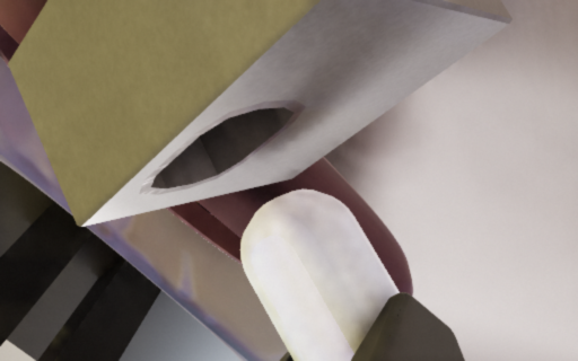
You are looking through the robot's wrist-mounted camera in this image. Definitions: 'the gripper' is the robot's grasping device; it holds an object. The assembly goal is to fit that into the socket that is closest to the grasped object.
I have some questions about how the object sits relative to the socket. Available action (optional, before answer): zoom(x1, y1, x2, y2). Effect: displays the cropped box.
zoom(70, 0, 430, 360)
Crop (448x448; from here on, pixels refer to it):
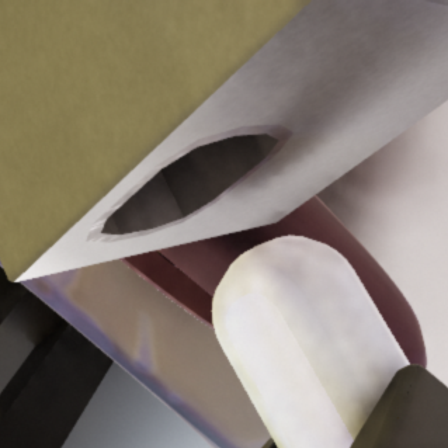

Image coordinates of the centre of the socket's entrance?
(189, 187)

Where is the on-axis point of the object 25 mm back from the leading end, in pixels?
(335, 390)

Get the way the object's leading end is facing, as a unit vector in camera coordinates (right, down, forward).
[-0.50, -0.86, 0.13]

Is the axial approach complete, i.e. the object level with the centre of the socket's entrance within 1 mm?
no

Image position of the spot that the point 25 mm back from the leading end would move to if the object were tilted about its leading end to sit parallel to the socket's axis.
(327, 395)

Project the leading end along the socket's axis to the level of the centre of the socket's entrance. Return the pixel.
(231, 205)

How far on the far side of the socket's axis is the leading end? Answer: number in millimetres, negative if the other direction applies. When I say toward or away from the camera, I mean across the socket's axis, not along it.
19.2

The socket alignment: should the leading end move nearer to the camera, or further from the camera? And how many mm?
nearer, 19.2 mm

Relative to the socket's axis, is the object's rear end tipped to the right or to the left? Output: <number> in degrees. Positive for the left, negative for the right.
-3.2

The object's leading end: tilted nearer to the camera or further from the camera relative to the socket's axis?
nearer

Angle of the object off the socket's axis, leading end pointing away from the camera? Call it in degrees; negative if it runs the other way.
-3.2

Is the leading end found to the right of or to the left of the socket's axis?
right
